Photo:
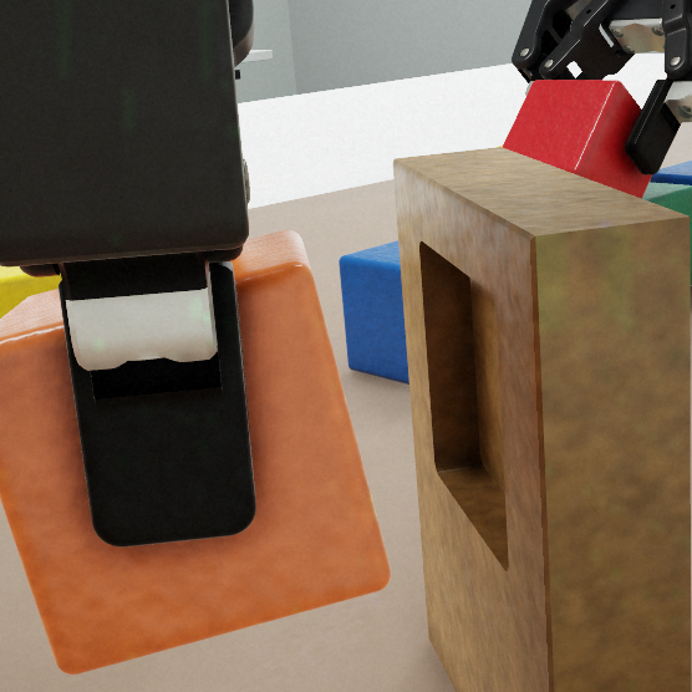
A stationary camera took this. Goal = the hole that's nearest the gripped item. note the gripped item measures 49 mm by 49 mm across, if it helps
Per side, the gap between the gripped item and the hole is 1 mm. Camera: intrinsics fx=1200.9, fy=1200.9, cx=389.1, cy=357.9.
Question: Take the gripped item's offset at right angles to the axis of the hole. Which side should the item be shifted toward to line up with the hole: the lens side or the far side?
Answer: the far side
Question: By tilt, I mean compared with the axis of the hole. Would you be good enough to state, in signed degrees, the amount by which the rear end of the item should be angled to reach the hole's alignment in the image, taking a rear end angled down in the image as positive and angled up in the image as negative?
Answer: -7°
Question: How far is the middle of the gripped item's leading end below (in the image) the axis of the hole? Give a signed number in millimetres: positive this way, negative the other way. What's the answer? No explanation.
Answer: -4
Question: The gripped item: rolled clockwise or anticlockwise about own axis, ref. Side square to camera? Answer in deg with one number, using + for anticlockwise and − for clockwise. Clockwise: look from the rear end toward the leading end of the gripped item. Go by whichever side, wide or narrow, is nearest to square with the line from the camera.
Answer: -14
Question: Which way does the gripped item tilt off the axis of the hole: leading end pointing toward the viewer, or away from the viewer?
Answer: toward
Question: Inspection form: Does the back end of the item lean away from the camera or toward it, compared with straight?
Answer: The back end leans 8° away from the camera.
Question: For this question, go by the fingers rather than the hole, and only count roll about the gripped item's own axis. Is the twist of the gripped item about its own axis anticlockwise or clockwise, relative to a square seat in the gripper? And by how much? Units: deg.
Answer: anticlockwise, 5 deg
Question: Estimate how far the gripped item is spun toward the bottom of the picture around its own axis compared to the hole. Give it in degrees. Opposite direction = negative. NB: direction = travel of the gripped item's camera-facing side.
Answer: -6
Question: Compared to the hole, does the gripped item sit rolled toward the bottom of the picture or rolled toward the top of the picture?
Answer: up
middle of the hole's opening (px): [460, 395]
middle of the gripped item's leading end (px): [343, 390]
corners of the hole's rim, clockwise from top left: [418, 238], [494, 296], [509, 576], [435, 470]
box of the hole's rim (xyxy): [418, 238, 509, 576]
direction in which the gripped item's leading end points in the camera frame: [0.97, -0.26, 0.05]
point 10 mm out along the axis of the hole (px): [409, 403]
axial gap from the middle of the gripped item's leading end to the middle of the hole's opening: 27 mm
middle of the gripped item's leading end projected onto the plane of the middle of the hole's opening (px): [508, 366]
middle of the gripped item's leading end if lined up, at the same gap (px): [319, 416]
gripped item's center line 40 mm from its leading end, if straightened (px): [82, 428]
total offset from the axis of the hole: 34 mm
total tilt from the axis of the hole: 11 deg
